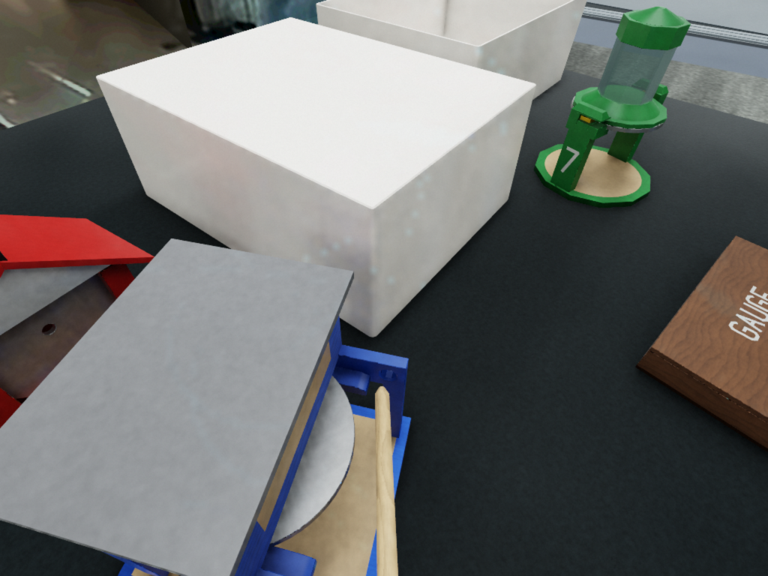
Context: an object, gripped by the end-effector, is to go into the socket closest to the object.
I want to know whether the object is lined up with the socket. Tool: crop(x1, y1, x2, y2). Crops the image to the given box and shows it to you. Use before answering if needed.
crop(300, 320, 430, 450)
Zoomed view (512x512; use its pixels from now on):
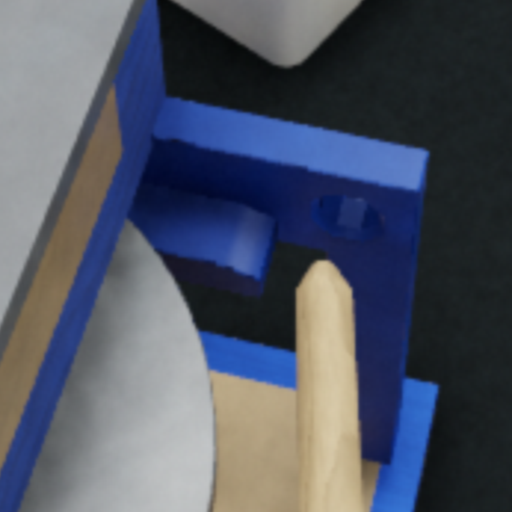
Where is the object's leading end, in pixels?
[322, 267]
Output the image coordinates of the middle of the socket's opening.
[347, 217]
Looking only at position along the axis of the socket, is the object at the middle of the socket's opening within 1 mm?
No
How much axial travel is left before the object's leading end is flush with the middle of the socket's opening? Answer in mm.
14.8 mm
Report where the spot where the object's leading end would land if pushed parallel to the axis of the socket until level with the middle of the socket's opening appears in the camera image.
[345, 182]
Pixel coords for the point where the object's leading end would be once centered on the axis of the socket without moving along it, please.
[325, 301]
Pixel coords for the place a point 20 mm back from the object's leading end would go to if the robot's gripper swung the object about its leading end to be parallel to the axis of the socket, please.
[289, 393]
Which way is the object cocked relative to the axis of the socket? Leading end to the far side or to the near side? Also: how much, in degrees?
Far side, 16 degrees
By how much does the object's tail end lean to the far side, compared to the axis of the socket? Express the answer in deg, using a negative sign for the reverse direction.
-16
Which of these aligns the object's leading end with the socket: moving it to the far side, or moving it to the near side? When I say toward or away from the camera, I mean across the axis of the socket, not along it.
Far side
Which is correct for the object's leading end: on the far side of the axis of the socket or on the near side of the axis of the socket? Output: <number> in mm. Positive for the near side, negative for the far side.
9.8
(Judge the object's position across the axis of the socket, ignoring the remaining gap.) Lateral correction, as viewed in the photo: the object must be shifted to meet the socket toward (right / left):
Right
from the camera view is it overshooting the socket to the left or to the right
to the left
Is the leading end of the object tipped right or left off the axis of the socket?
Left
